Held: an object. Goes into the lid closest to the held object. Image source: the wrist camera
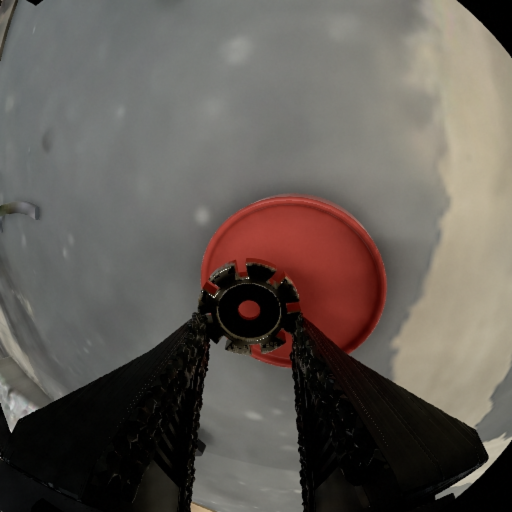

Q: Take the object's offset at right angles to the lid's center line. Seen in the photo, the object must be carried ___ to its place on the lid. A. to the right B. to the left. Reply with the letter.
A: A
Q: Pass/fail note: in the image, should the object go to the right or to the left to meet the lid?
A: To the right
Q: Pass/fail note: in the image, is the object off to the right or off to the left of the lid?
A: Off to the left
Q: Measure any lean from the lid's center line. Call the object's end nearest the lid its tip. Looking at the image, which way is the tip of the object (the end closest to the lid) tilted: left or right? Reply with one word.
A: left
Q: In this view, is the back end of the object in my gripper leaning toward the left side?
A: No
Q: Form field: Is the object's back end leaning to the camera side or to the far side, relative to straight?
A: The back end leans 9° to the camera side.
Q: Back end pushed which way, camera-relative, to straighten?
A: Away from the camera.
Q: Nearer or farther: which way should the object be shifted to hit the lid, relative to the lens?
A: Farther
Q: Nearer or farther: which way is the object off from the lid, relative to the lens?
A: Nearer
